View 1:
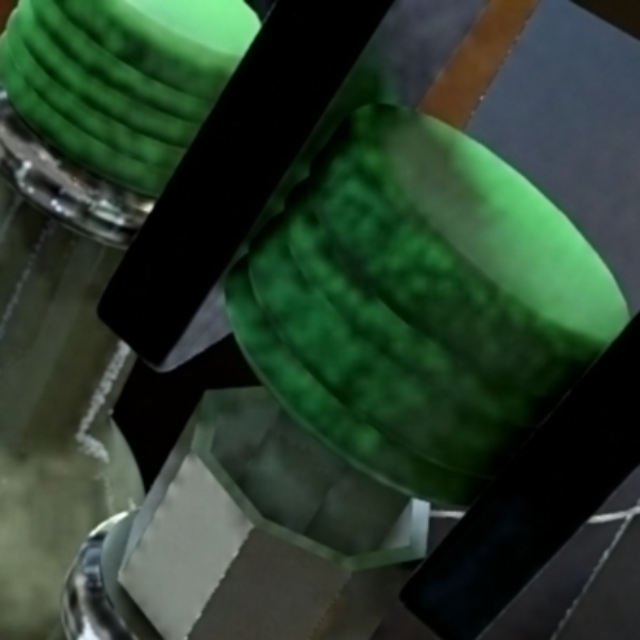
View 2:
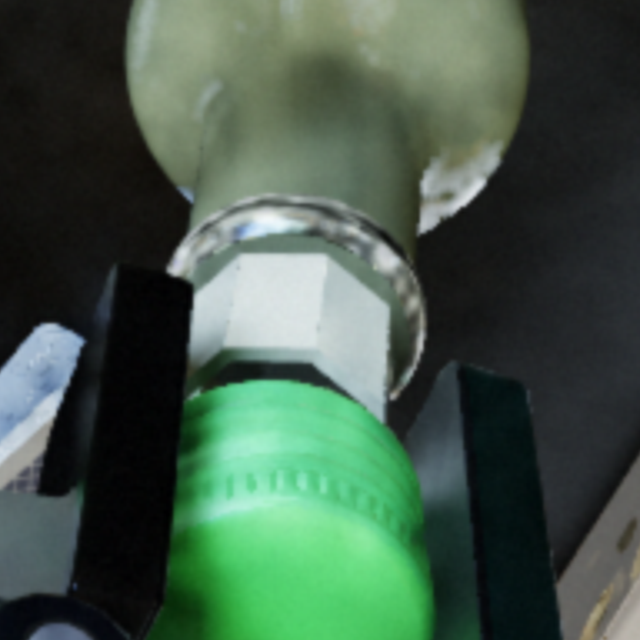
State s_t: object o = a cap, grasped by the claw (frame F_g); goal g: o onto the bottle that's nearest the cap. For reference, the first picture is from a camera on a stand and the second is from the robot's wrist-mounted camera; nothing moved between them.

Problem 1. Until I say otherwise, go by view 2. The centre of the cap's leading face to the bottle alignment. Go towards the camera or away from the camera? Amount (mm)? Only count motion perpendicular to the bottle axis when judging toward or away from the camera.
0.1 mm away
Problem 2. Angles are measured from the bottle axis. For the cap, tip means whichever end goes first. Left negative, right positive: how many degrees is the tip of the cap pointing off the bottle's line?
-7°
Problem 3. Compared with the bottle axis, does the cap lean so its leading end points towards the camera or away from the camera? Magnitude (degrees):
5 degrees away
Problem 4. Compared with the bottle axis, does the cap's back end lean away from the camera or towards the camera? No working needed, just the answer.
towards
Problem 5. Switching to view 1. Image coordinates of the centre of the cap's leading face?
[364, 393]
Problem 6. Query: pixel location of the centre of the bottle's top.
[315, 474]
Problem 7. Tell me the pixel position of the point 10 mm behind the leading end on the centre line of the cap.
[443, 295]
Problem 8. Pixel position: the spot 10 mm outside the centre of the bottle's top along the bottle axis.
[375, 377]
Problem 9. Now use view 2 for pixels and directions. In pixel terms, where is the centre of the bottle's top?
[274, 439]
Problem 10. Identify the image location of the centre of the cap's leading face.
[265, 503]
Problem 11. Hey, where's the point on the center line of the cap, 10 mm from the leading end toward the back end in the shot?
[269, 582]
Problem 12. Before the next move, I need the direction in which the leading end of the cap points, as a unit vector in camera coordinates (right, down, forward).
[-0.05, -0.30, 0.95]
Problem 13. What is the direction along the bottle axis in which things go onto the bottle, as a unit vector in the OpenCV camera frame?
[0.08, -0.37, 0.93]
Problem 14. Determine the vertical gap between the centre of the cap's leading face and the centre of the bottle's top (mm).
8.3
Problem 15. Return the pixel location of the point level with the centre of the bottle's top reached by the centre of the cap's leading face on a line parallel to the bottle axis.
[273, 438]
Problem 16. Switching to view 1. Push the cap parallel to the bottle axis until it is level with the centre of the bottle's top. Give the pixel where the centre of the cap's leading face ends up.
[315, 472]
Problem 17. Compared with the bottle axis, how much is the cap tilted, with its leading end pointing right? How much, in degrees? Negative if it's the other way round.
-7
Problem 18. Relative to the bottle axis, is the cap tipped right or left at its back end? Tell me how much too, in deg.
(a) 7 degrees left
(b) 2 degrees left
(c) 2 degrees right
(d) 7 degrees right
d
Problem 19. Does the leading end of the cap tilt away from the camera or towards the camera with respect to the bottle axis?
towards
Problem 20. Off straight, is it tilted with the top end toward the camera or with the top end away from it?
Top away
